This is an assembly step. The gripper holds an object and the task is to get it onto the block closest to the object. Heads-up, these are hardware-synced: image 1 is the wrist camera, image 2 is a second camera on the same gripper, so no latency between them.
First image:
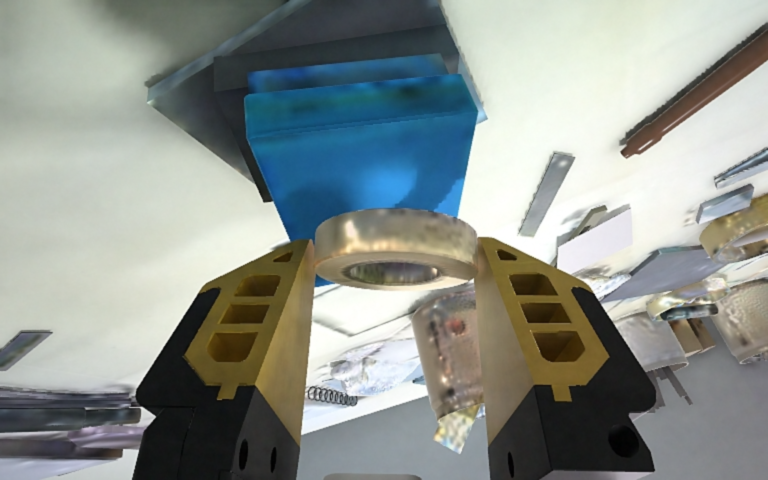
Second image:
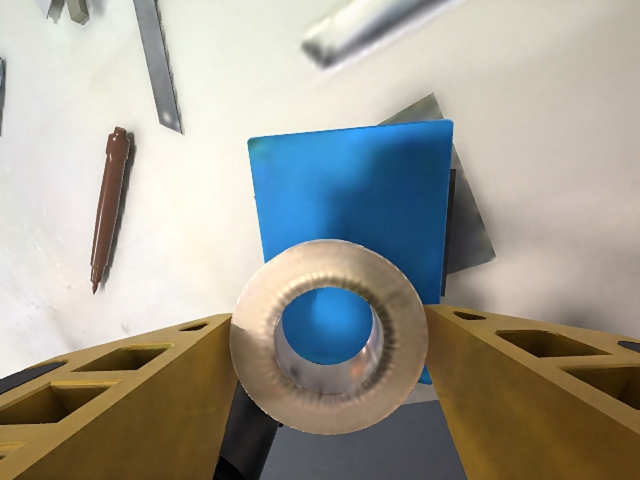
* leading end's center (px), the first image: (395, 237)
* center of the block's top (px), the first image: (374, 217)
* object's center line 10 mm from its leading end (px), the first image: (395, 265)
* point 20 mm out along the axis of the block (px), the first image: (385, 263)
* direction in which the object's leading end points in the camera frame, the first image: [0.03, -0.95, 0.31]
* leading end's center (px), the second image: (327, 321)
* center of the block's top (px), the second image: (346, 272)
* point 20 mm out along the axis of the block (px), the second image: (339, 301)
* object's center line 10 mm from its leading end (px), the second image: (328, 336)
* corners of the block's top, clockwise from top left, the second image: (244, 138), (463, 114), (433, 386), (277, 364)
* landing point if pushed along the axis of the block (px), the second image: (335, 295)
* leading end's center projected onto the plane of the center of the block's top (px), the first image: (386, 199)

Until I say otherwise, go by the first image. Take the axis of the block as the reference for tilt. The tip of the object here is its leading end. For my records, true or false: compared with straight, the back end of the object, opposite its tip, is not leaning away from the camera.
False

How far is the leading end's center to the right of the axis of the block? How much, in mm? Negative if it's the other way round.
5.7

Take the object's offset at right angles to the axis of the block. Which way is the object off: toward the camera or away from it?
Toward the camera, 9.5 mm.

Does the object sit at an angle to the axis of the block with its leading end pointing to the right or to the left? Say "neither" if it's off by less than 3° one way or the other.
right
